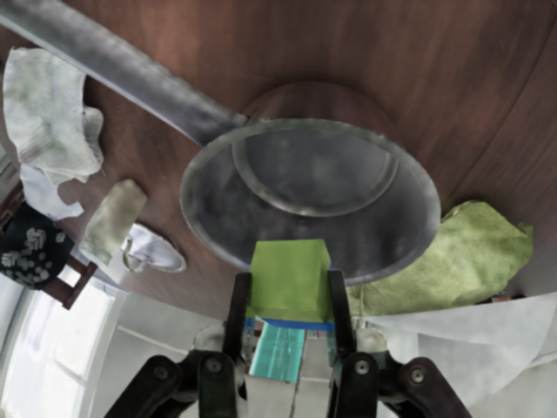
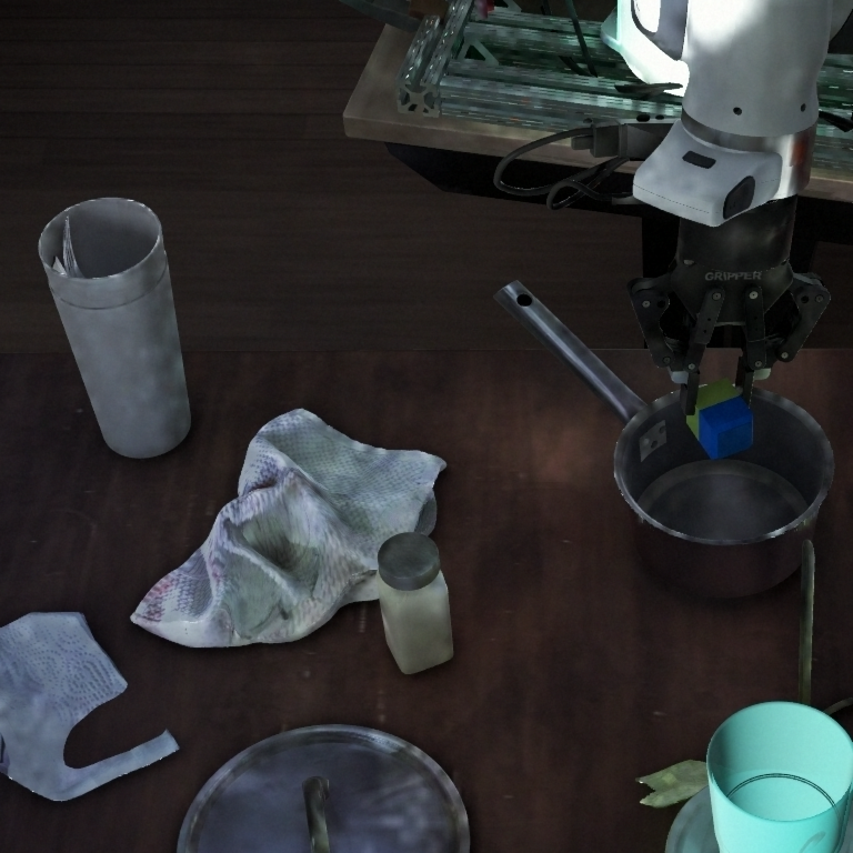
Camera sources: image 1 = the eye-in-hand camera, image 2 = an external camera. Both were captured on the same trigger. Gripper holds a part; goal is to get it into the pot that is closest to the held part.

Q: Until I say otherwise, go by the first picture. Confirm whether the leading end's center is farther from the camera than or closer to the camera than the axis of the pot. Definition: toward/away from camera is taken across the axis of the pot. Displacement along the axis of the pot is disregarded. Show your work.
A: The first picture: leading end at x=300, y=260, pot at x=305, y=238
The second picture: leading end at x=719, y=434, pot at x=723, y=461
Let g be the gap along the axis, d the offset away from the first picture's camera, and s the offset to the right in the first picture
s ≈ -1.4 mm
In the first picture it looks 11.8 mm out along the axis: 0.84 g + 0.54 d = 11.8
In the second picture it looks 18.9 mm out along the axis: 0.68 g - 0.73 d + 0.12 s = 18.9
Solving: g = 19.3 mm, d = -8.2 mm
So: closer
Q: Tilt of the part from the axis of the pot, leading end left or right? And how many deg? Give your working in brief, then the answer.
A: Leading end at x=300, y=260
30 mm back along its center line: x=291, y=317
If it were straight, that would be at x=292, y=317
The difference has a component of 0.6 px left
At about 2.17 px/mm, that's 0.6 / 2.17 = 0.3 mm
Its tail end leans asin(0.3 / 30) = 1° that way, so its leading end points right
So: 1° right
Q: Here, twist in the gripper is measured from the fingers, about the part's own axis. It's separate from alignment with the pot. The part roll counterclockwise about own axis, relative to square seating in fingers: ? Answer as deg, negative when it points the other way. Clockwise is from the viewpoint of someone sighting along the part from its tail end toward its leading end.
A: 16
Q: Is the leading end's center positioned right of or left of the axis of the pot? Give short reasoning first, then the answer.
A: Leading end at x=300, y=260, pot at x=305, y=238
Gap along the axis ≈ 19.3 mm
Pushed straight in, it lands at x=304, y=230
Its miss has a component of 2.4 px left
Scale that way ≈ 1.75 px/mm
Offset = 2.4 / 1.75 = 1.4 mm
So: left
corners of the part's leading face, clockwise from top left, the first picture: x=256, y=241, x=323, y=238, x=336, y=276, x=283, y=276
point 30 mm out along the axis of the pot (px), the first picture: x=299, y=286
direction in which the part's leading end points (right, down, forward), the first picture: [0.18, -0.77, 0.61]
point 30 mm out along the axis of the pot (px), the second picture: x=723, y=432
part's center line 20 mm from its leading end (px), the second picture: x=720, y=415
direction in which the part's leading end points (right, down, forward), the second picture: [0.09, 0.67, 0.73]
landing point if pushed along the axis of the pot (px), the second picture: x=719, y=453
